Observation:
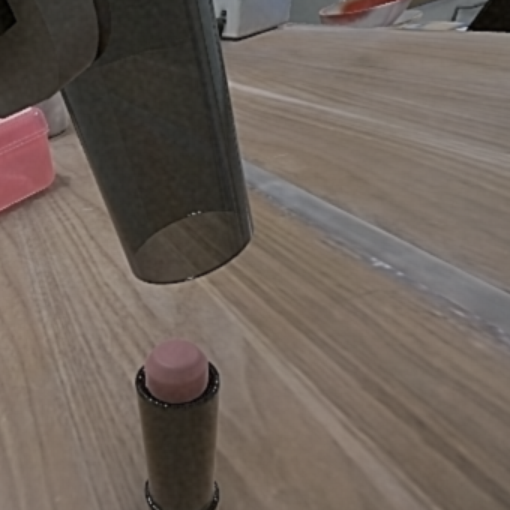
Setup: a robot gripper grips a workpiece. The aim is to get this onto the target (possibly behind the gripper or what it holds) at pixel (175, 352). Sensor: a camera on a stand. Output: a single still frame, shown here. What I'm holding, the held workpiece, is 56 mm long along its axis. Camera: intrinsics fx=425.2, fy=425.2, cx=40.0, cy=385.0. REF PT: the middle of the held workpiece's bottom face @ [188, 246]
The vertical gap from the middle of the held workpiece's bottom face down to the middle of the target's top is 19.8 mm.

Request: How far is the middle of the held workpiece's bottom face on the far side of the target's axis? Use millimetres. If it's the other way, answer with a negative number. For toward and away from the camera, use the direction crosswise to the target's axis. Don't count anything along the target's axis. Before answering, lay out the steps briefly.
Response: Lower end at [188, 246], target at [175, 352]
Gap along the axis ≈ 19.8 mm
Pushed straight on, it lands at [189, 342]
Its miss has a component of 8.4 px further from the camera
Scale that way ≈ 3.49 px/mm
Offset = 8.4 / 3.49 = 2.4 mm
=> 2.4

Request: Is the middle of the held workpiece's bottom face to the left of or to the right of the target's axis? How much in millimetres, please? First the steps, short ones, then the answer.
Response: Lower end at [188, 246], target at [175, 352]
Gap along the axis ≈ 19.8 mm
Pushed straight on, it lands at [189, 342]
Its miss has a component of 14.5 px to the right
Scale that way ≈ 5.64 px/mm
Offset = 14.5 / 5.64 = 2.6 mm
=> right, 2.6 mm

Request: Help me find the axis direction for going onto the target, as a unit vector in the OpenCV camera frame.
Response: [0.24, 0.70, 0.67]

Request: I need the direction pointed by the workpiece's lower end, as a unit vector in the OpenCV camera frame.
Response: [0.46, 0.64, 0.61]

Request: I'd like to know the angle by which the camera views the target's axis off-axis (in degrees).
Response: 49°
